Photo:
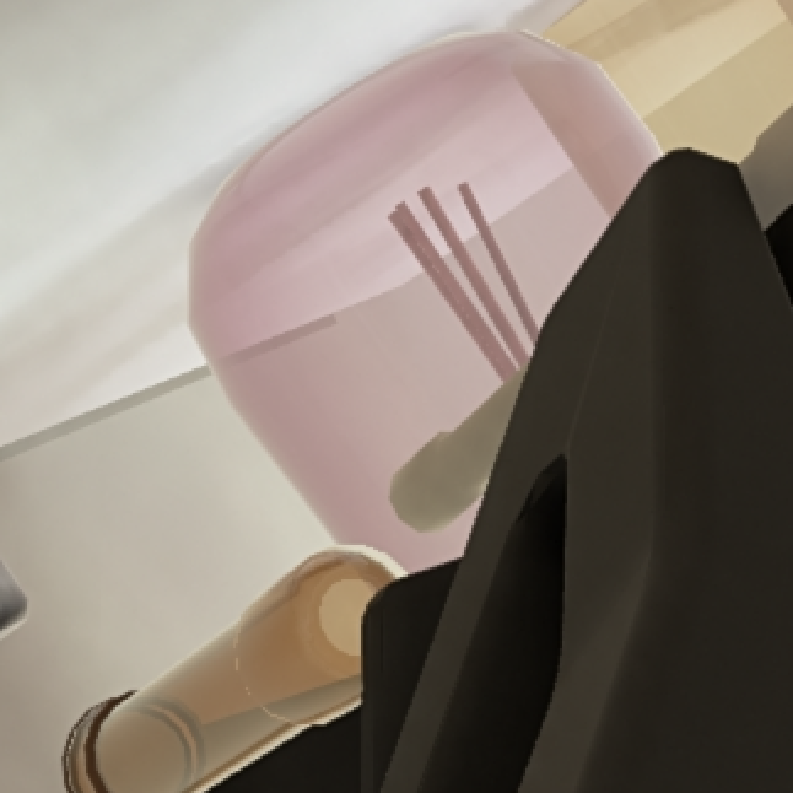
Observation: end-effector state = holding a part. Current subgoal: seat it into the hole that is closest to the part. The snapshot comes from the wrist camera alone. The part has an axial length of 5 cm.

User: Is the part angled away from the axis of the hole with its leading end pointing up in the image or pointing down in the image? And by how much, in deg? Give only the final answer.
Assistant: 0°

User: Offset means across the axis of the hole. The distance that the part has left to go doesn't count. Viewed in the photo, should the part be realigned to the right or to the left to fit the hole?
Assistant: Right

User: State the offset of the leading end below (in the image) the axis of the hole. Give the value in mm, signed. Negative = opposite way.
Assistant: 1.3

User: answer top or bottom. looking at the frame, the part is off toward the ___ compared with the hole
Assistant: bottom
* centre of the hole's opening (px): (355, 617)
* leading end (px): (423, 497)
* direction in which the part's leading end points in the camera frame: [-0.38, 0.46, 0.80]
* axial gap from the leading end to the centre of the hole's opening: 24.6 mm
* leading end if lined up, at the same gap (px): (506, 486)
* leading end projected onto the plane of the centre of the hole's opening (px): (278, 629)
